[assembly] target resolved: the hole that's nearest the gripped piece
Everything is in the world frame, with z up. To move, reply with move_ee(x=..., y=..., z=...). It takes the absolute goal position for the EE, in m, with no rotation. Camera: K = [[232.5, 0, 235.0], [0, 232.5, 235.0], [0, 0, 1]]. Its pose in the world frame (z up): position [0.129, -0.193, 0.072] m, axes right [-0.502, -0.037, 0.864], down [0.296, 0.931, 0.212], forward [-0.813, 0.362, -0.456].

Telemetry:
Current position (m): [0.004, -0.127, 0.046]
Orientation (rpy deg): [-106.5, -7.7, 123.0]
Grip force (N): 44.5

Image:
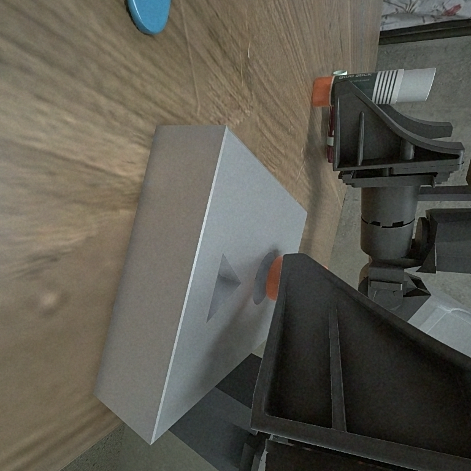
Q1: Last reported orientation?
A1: [-106.5, -7.7, 123.0]

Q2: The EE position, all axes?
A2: [0.004, -0.127, 0.046]

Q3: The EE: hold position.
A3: move_ee(x=0.004, y=-0.127, z=0.046)
